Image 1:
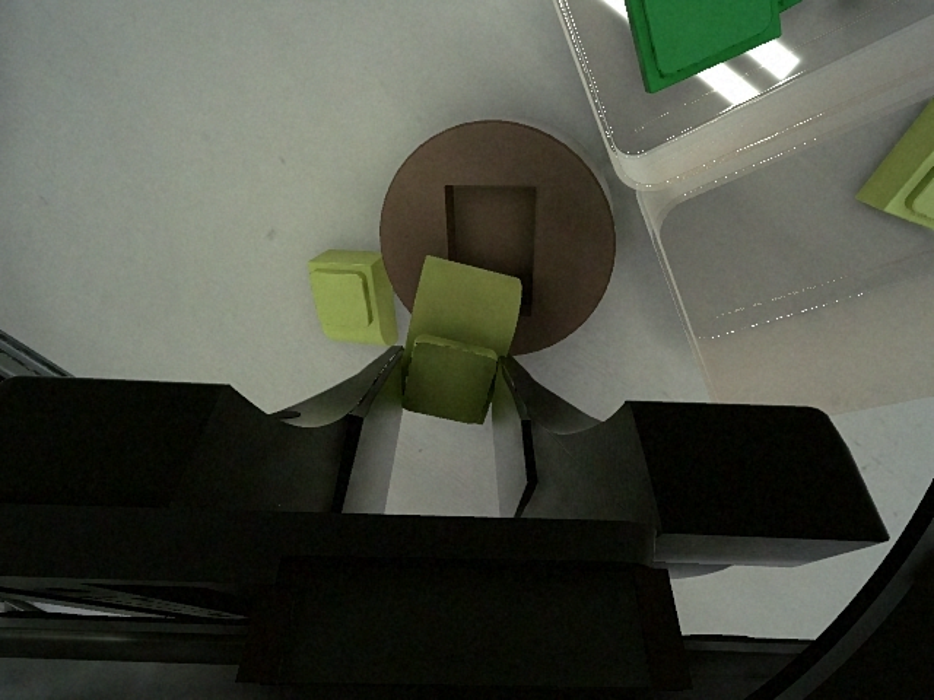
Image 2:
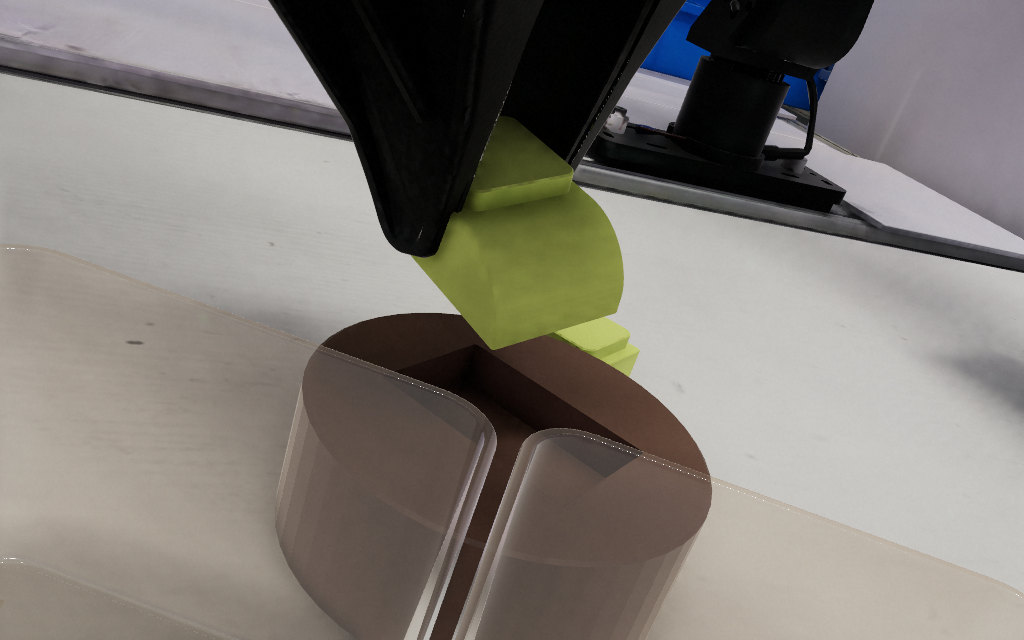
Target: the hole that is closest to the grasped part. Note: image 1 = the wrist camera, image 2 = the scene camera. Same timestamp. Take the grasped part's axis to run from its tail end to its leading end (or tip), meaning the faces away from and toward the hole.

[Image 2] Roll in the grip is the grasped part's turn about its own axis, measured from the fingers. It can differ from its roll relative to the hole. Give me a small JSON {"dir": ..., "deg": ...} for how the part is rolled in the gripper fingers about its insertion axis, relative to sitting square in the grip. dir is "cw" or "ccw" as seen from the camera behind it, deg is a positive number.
{"dir": "cw", "deg": 12}
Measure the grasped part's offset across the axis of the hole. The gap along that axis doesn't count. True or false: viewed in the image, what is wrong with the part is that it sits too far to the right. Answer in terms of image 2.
False
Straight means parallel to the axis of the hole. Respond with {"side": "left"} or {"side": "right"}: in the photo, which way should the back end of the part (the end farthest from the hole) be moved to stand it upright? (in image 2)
{"side": "right"}
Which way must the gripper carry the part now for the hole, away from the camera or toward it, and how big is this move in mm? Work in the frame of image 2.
Toward the camera, 16 mm.
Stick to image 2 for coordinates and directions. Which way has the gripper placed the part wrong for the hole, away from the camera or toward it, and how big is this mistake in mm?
Away from the camera, 16 mm.
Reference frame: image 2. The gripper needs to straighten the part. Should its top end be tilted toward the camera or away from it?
away
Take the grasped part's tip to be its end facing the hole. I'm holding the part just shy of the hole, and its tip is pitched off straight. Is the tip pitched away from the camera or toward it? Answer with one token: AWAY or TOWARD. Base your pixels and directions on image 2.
AWAY
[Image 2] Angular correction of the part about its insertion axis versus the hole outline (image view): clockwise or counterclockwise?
counterclockwise
